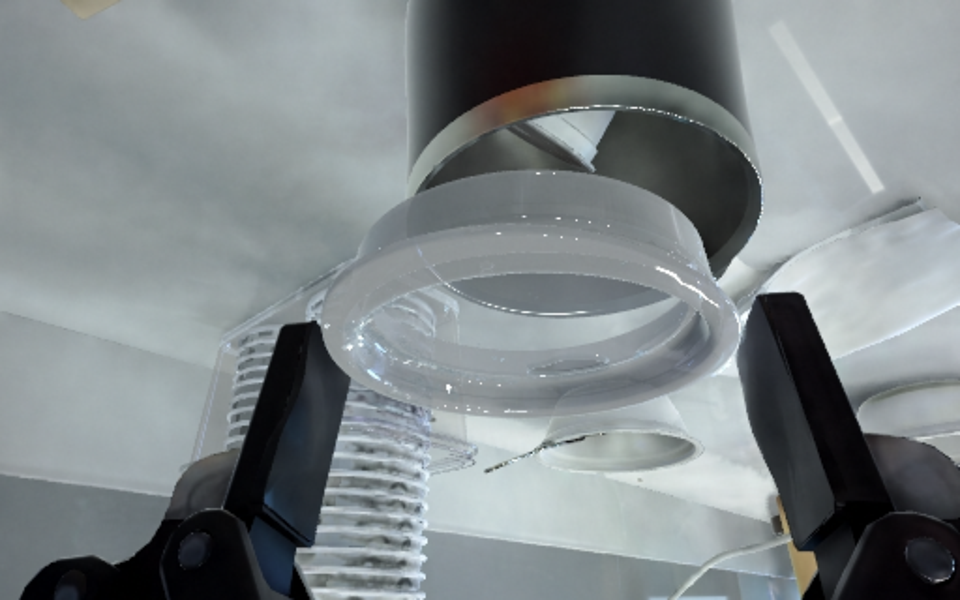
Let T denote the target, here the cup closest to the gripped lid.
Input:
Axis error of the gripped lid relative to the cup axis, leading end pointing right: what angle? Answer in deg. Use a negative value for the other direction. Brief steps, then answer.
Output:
Leading end at (528, 283)
20 mm back along its center line: (530, 372)
If it were straight, that would be at (530, 371)
The difference has a component of 0.1 px left
At about 5.13 px/mm, that's 0.1 / 5.13 = 0.0 mm
Its tail end leans asin(0.0 / 20) = 0° that way
So: 0
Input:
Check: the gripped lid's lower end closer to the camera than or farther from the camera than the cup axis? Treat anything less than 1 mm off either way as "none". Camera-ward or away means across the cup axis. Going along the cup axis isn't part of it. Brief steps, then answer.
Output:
Leading end at (528, 283), cup at (576, 239)
Gap along the axis ≈ 13.9 mm
Pushed straight in, it lands at (526, 230)
Its miss has a component of 12.1 px closer to the camera
Scale that way ≈ 2.58 px/mm
Offset = 12.1 / 2.58 = 4.7 mm
So: Closer
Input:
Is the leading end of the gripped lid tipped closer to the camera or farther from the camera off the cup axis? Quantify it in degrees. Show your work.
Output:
Leading end at (528, 283)
20 mm back along its center line: (530, 372)
If it were straight, that would be at (530, 371)
The difference has a component of 0.2 px farther from the camera
At about 1.95 px/mm, that's 0.2 / 1.95 = 0.1 mm
Its tail end leans asin(0.1 / 20) = 0° that way
So: 0°
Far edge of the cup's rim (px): (576, 315)
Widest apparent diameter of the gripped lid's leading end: 349 px
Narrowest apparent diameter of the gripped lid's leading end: 183 px
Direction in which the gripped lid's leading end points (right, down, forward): [0.02, -0.88, 0.48]
